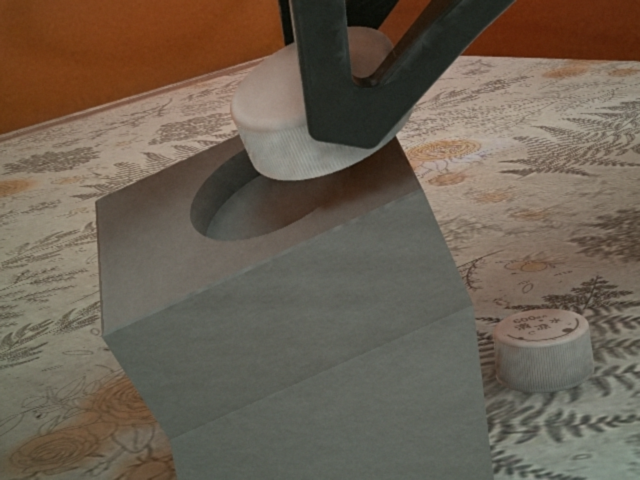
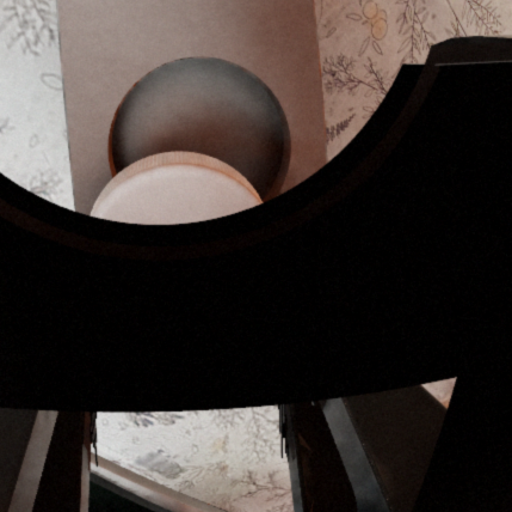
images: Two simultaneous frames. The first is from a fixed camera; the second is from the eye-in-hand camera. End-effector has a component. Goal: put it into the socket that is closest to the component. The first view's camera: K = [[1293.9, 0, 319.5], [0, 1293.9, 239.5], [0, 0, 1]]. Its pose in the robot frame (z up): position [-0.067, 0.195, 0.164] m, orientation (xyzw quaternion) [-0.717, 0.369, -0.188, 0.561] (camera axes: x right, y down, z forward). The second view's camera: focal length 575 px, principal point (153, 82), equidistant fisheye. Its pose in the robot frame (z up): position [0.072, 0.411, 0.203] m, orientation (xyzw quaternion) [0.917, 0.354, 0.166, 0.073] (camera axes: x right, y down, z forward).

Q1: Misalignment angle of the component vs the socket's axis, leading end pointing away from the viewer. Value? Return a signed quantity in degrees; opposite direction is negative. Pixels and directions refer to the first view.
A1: 0
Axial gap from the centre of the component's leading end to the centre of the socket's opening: 10.1 mm
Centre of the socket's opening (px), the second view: (200, 149)
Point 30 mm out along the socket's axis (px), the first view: (217, 75)
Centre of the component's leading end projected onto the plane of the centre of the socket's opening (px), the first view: (349, 161)
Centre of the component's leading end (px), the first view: (332, 125)
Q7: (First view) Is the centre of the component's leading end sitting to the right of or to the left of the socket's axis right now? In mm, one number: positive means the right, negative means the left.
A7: 17.9
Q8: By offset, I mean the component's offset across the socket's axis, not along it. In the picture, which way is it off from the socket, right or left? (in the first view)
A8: right
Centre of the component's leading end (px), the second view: (178, 242)
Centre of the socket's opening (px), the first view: (271, 181)
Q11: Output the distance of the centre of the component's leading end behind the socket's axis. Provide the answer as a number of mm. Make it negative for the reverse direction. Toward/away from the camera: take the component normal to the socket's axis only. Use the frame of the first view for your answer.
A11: -7.7
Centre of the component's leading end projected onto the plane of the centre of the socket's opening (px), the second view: (178, 230)
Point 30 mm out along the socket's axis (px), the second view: (209, 169)
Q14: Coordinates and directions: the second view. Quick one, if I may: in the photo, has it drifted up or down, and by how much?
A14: Down, 18.9 mm
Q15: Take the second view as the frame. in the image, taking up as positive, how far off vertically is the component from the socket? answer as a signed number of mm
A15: -18.9 mm
